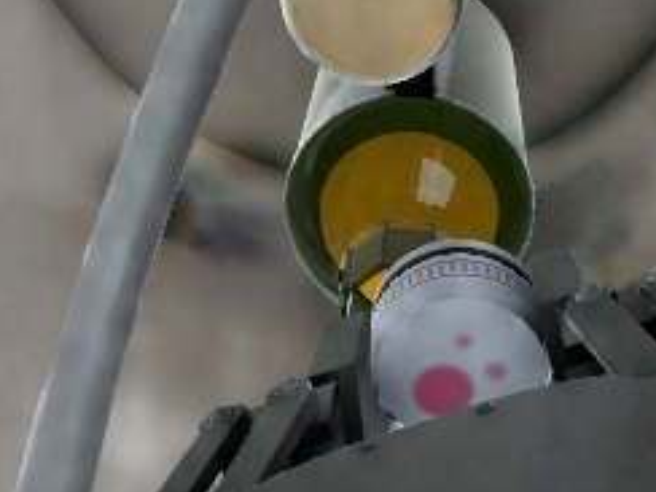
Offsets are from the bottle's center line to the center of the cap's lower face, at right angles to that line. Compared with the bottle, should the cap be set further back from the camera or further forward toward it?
Further back

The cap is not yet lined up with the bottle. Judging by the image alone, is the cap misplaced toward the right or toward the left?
Toward the right

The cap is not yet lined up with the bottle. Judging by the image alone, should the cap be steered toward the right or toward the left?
Toward the left

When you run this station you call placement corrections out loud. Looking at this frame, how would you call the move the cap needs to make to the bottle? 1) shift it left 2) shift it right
1

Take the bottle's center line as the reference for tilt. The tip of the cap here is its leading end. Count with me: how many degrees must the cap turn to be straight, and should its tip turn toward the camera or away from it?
5.3 degrees, toward the camera.
